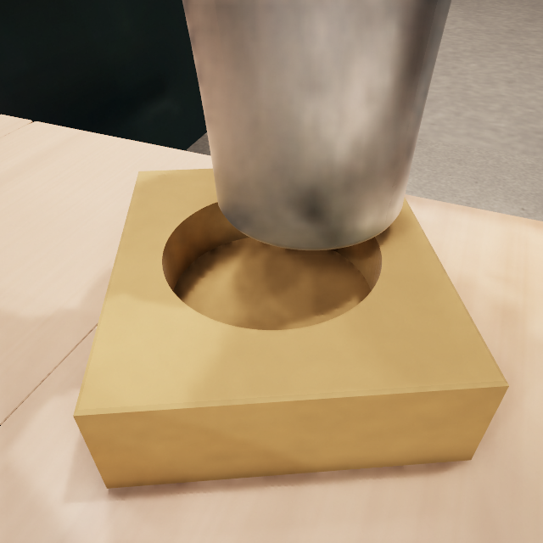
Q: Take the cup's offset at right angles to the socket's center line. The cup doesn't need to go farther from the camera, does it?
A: No, it doesn't.

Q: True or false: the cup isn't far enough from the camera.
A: False

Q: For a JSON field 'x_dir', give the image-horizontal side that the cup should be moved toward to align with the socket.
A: left

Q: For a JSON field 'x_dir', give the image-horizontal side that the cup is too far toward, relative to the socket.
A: right
